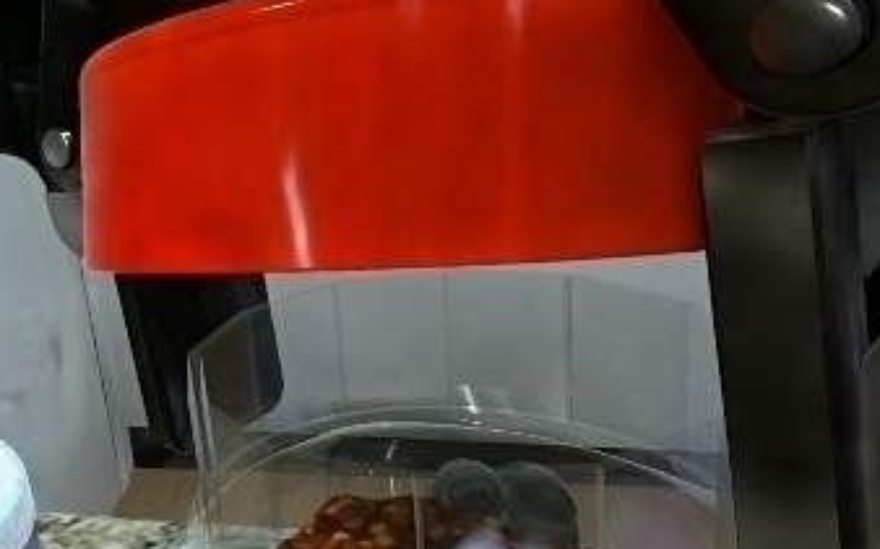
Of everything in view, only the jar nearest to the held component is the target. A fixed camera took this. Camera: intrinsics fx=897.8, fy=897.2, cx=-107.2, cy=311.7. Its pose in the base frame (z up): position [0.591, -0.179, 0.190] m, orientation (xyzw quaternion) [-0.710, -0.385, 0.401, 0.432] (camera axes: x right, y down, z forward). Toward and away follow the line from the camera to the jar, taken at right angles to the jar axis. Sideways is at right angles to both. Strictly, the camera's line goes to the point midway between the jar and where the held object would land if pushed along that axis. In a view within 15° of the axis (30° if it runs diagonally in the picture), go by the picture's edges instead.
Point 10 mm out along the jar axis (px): (427, 262)
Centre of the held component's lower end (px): (366, 255)
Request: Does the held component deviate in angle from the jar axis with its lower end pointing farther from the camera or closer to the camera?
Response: Closer
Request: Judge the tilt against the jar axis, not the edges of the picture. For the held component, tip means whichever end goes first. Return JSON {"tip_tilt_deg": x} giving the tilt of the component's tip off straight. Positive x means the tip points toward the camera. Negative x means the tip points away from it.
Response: {"tip_tilt_deg": 17}
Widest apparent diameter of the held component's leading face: 657 px
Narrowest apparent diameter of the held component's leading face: 26 px
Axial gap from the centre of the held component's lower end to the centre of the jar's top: 11 mm
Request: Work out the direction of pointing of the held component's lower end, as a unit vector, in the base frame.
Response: [0.15, -0.25, -0.96]
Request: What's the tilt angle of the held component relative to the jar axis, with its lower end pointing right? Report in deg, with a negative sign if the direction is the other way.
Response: -3
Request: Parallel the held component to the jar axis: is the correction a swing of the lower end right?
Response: Yes
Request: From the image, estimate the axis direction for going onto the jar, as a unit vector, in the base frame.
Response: [0.00, 0.00, -1.00]
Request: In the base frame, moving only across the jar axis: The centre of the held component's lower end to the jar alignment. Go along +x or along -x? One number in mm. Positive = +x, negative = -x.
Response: 4
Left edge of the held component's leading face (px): (95, 266)
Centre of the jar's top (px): (433, 352)
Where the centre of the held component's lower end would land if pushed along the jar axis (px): (374, 357)
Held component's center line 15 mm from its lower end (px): (364, 107)
